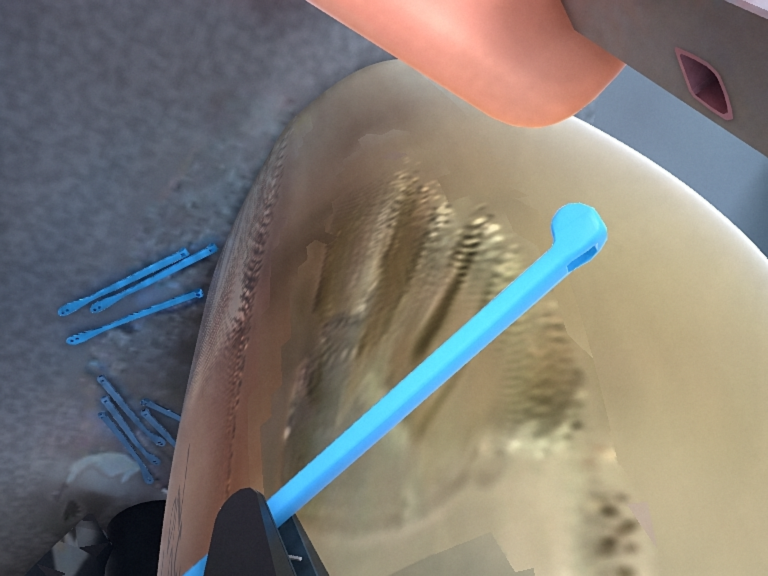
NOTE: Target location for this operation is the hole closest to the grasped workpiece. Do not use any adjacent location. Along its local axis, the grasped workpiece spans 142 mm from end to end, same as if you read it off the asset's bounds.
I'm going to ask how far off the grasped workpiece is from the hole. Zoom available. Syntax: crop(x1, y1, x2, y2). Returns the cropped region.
crop(338, 0, 768, 430)
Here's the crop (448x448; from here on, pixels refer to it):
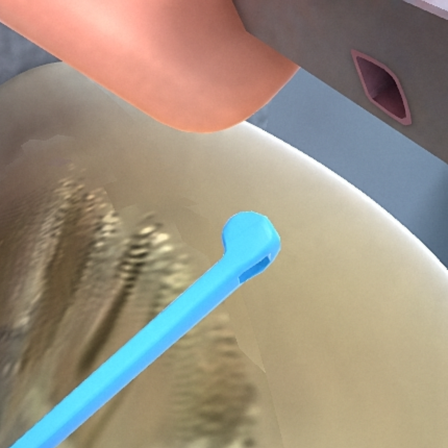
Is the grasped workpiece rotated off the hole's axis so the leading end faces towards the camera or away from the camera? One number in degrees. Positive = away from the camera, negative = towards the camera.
7
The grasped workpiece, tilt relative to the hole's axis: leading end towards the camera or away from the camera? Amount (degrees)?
away, 7°
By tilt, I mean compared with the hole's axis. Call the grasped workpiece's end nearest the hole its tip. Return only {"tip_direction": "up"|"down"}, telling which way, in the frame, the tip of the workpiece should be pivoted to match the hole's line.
{"tip_direction": "down"}
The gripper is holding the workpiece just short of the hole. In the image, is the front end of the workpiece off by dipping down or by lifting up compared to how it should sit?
up
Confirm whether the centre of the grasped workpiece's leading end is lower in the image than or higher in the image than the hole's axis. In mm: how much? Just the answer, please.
lower, 6.5 mm
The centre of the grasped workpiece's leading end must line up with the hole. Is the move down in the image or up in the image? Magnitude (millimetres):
up, 6.5 mm
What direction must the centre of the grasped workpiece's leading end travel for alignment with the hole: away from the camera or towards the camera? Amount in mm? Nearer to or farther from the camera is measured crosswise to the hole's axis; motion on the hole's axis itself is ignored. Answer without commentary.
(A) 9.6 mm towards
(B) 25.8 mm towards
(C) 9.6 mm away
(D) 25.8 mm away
C
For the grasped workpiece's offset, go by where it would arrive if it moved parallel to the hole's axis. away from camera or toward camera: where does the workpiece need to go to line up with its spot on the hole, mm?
away from camera, 9.6 mm
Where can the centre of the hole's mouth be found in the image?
[382, 88]
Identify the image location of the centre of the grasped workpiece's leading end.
[270, 227]
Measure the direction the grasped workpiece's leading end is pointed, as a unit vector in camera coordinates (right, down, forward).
[0.77, -0.63, -0.08]
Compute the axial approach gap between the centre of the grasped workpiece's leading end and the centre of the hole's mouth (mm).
24.6 mm
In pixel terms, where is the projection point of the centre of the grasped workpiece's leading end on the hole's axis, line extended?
[236, 195]
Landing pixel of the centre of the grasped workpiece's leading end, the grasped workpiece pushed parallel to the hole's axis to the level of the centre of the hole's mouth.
[434, 110]
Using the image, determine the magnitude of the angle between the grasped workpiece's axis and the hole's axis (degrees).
7°
